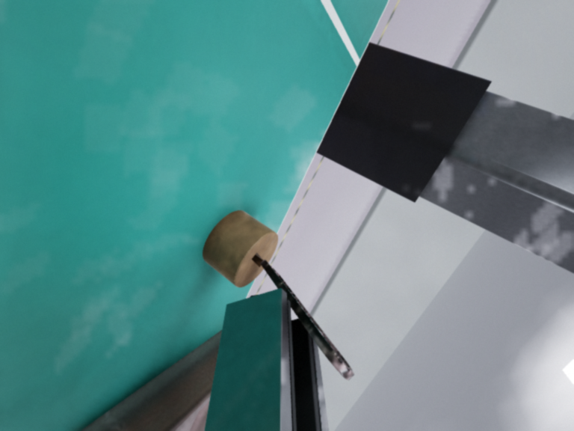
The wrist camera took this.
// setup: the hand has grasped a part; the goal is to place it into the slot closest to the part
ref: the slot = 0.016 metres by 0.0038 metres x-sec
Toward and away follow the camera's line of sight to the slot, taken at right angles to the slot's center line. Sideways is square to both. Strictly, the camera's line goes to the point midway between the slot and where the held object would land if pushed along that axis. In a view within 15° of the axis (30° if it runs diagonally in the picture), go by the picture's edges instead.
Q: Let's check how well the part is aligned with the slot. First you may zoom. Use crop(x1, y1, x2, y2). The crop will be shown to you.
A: crop(230, 200, 400, 370)
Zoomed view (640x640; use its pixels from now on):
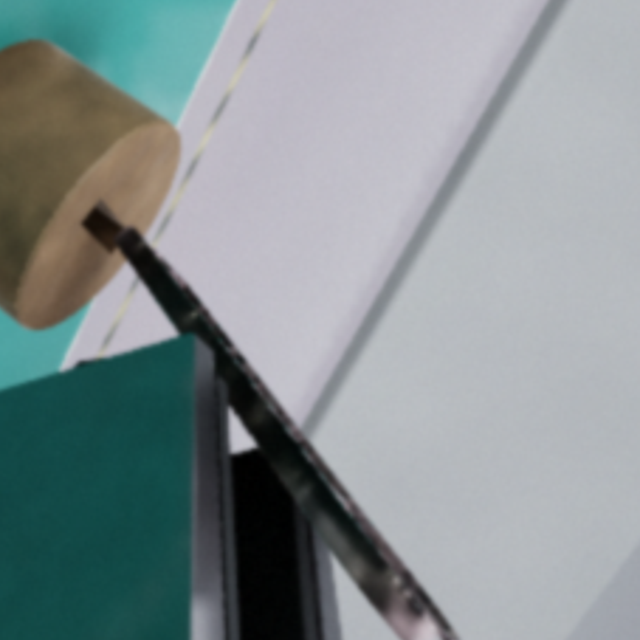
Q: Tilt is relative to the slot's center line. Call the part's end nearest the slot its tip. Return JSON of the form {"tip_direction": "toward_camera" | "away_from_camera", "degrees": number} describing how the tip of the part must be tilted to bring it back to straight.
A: {"tip_direction": "toward_camera", "degrees": 29}
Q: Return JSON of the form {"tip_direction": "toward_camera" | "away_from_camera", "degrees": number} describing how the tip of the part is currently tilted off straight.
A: {"tip_direction": "away_from_camera", "degrees": 29}
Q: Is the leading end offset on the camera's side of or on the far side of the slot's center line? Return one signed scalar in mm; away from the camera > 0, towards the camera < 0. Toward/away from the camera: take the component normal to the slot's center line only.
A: -0.5
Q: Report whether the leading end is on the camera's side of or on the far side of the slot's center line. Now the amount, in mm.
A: 0.5 mm to the camera's side
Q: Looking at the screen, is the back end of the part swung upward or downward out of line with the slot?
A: downward
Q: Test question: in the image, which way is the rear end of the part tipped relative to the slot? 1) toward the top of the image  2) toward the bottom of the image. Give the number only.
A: 2
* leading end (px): (151, 262)
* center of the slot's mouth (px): (106, 227)
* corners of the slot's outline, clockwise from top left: (100, 197), (128, 231), (111, 254), (80, 223)
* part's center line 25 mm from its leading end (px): (255, 402)
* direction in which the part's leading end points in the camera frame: [-0.48, -0.43, 0.77]
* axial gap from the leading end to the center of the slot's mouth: 7.6 mm
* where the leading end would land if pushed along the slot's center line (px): (104, 228)
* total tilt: 31°
